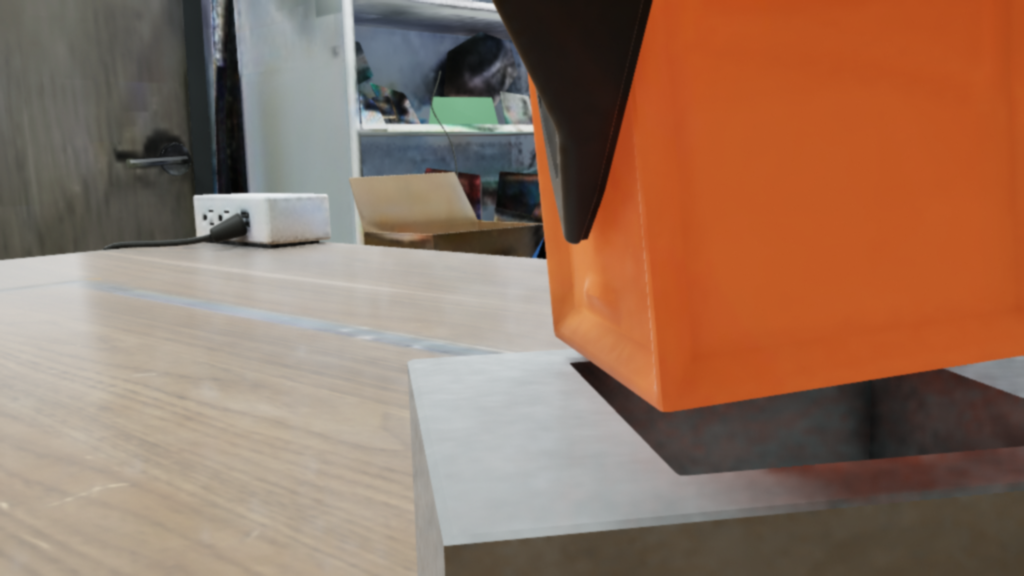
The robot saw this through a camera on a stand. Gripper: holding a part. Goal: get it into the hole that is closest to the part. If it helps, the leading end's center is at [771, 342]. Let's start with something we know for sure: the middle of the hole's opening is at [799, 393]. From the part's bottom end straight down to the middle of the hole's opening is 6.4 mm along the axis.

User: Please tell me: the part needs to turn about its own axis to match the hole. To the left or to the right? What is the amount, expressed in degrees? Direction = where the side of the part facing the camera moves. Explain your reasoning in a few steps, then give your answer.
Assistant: Across its leading end, its midline runs from [596, 368] to [935, 317]
Matched to the hole, that would run from [595, 366] to [939, 318]
So it's rolled about 2° to the right
Answer: 2° left
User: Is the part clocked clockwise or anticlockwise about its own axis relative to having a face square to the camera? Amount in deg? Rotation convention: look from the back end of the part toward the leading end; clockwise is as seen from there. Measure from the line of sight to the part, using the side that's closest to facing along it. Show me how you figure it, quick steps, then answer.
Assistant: Across its leading end, its midline runs from [596, 368] to [935, 317]
Square to the camera, that would run from [592, 350] to [972, 332]
So it's rolled about 26° anticlockwise
Answer: 26° anticlockwise
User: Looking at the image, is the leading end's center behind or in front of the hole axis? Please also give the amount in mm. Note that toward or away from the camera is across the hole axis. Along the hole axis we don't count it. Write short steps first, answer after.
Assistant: Leading end at [771, 342], hole at [799, 393]
Gap along the axis ≈ 6.4 mm
Pushed straight in, it lands at [771, 384]
Its miss has a component of 7.8 px away from the viewer
Scale that way ≈ 1.77 px/mm
Offset = 7.8 / 1.77 = 4.4 mm
Answer: 4.4 mm behind
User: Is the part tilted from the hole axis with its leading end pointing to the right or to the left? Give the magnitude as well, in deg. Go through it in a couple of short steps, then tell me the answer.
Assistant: Leading end at [771, 342]
30 mm back along its center line: [757, 136]
If it were straight, that would be at [774, 135]
The difference has a component of 16.7 px to the left
At about 7.28 px/mm, that's 16.7 / 7.28 = 2.3 mm
Its back end leans asin(2.3 / 30) = 4° that way, so its leading end points to the right
Answer: 4° right
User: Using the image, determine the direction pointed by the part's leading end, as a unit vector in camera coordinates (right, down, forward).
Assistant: [0.11, 0.99, 0.14]
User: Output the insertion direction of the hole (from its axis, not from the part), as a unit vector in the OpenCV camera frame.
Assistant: [0.03, 0.99, 0.15]
